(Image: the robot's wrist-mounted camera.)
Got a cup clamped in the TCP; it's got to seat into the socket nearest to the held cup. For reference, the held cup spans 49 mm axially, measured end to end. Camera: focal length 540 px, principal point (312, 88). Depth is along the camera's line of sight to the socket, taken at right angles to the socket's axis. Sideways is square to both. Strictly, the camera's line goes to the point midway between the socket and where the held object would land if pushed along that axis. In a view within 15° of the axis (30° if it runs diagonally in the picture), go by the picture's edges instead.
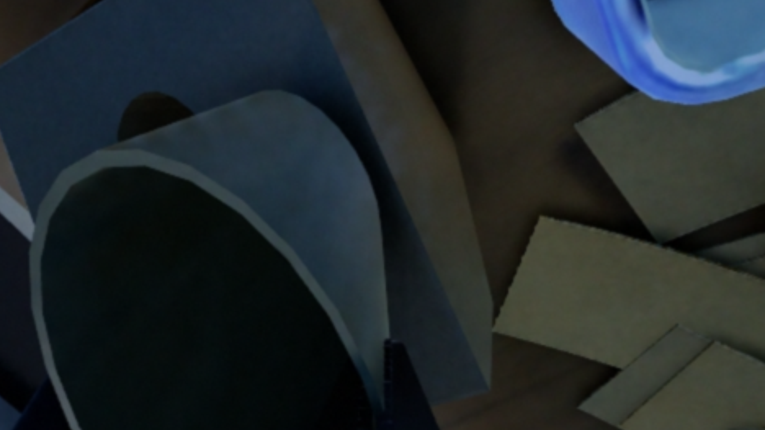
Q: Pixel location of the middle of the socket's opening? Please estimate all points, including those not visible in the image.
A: (176, 192)
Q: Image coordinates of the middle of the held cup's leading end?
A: (306, 189)
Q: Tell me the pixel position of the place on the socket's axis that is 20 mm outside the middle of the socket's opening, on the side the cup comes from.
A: (107, 218)
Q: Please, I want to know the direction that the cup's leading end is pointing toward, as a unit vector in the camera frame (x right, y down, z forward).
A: [0.15, -0.18, 0.97]
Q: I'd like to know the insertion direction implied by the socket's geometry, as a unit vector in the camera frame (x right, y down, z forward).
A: [0.33, -0.03, 0.94]
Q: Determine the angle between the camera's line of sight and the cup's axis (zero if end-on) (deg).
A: 22.9°
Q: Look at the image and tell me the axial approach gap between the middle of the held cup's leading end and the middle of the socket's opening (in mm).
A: 7 mm
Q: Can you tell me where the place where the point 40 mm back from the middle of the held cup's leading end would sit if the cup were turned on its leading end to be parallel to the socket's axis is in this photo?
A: (168, 273)
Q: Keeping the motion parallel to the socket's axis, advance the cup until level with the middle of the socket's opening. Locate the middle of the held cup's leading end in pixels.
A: (319, 181)
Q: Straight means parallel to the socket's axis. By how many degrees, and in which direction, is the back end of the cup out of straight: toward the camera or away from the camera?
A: 5.6°, toward the camera
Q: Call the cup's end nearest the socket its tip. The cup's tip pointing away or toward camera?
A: away
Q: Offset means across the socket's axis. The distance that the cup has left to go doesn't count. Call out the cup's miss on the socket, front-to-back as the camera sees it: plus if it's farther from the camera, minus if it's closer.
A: -29 mm
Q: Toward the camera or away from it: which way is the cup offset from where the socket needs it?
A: Toward
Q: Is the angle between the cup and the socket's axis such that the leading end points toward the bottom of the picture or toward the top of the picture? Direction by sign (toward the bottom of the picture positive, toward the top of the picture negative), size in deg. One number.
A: -12.2
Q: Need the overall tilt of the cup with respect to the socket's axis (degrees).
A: 13.4°
